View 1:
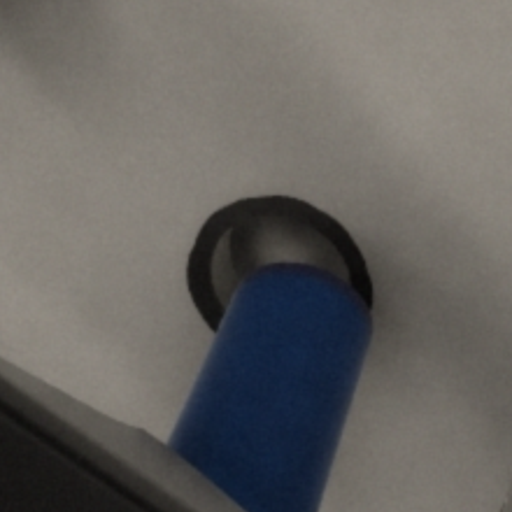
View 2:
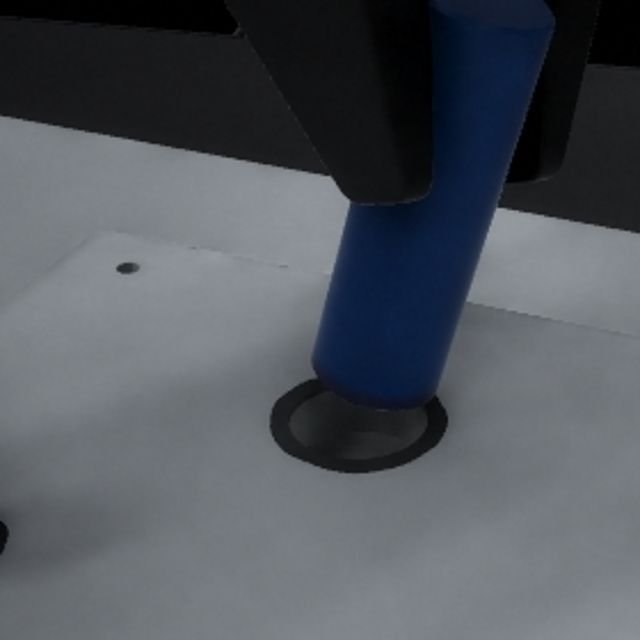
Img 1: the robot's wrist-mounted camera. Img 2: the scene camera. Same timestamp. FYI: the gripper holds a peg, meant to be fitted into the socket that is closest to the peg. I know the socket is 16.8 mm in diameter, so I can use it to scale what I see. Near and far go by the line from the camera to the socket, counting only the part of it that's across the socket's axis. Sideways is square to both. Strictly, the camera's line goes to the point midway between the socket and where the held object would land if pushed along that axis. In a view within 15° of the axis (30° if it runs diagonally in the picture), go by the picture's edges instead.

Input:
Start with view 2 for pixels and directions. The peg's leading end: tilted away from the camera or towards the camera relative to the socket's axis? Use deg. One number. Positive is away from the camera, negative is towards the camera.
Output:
3

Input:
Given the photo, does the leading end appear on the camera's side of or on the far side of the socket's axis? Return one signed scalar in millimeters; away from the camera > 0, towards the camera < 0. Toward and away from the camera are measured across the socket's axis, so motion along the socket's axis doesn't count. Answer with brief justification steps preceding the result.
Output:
View 2: leading end at (374, 373), socket at (358, 418)
View 1: leading end at (303, 315), socket at (278, 283)
Let g be the gap along the axis, d the offset away from view 2's camera, and s the offset to the right in view 2
s ≈ 2.0 mm
In view 2 it looks 5.6 mm out along the axis: 0.82 g + 0.57 d = 5.6
In view 1 it looks 1.6 mm out along the axis: 0.52 g - 0.53 d + 0.67 s = 1.6
Solving: g = 4.3 mm, d = 3.7 mm
So: 3.7

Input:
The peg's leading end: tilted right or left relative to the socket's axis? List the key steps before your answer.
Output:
Leading end at (374, 373)
30 mm back along its center line: (436, 162)
If it were straight, that would be at (372, 148)
The difference has a component of 64.0 px right
At about 8.92 px/mm, that's 64.0 / 8.92 = 7.2 mm
Its back end leans asin(7.2 / 30) = 14° that way, so its leading end points left
So: left
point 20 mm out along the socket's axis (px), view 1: (224, 371)
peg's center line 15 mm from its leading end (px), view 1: (266, 412)
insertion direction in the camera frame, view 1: [0.31, -0.49, 0.82]
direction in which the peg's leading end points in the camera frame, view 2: [-0.30, 0.77, 0.56]
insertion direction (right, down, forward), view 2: [-0.06, 0.83, 0.56]
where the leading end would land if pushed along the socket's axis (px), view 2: (374, 401)
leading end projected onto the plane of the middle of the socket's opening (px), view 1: (312, 298)

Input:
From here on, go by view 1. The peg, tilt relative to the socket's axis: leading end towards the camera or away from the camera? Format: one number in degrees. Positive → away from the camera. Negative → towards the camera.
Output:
-13
